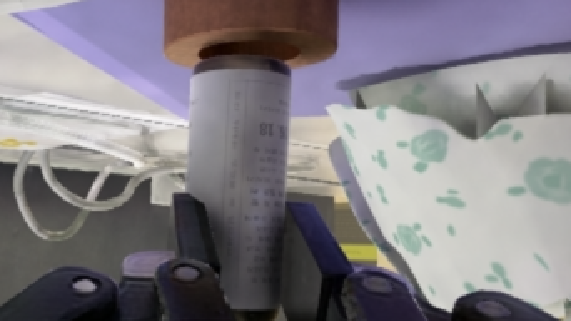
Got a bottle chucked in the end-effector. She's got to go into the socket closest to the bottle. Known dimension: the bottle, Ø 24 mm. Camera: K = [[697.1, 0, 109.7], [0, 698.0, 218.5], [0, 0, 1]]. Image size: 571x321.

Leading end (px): (241, 64)
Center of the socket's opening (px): (248, 53)
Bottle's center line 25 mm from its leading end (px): (236, 167)
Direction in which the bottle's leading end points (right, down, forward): [0.05, -1.00, 0.01]
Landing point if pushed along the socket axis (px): (242, 47)
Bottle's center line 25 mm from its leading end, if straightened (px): (239, 168)
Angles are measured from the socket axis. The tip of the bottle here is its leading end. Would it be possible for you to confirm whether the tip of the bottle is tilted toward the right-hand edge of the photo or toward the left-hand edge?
It is tilted toward the right-hand edge.
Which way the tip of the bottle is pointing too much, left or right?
It points too much to the right.
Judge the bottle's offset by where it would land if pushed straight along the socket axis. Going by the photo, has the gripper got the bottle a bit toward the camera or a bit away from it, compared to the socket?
A bit toward the camera, 7 mm.
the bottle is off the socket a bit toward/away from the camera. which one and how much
toward, 7 mm
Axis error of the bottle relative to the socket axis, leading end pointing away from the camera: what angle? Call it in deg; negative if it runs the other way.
0
